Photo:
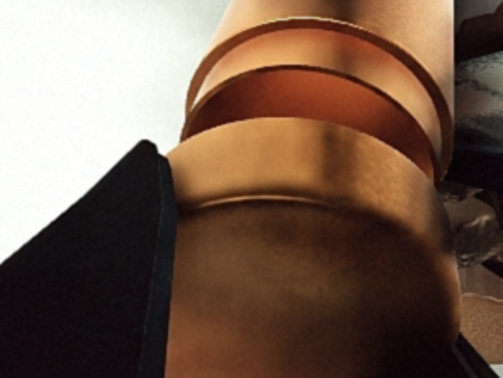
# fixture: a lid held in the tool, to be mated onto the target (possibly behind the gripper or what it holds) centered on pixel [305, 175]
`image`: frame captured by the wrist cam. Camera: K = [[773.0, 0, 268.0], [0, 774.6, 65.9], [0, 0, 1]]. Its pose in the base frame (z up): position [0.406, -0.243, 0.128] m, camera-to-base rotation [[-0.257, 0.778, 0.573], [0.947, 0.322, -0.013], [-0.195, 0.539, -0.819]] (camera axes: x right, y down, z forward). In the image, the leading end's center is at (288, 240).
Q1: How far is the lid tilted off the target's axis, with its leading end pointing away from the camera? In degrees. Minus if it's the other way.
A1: 0
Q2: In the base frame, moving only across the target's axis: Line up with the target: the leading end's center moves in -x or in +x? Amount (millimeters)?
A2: -x, 0.3 mm
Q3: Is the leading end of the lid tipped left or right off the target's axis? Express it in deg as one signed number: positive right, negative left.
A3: -7
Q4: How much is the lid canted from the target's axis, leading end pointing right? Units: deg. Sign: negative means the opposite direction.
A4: -7
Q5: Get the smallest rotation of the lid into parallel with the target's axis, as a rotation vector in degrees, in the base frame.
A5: [7, 0, 0]
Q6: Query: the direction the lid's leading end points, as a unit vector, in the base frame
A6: [0.01, -0.12, -0.99]
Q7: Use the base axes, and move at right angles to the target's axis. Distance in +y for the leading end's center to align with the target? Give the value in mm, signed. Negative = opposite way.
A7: 0.1
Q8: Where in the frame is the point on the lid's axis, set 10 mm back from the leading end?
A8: (282, 320)
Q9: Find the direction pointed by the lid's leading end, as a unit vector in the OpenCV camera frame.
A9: [0.08, -0.57, 0.82]
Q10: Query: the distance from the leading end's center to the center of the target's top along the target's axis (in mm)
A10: 10.0 mm
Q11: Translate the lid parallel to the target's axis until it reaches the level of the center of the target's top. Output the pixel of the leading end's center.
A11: (303, 177)
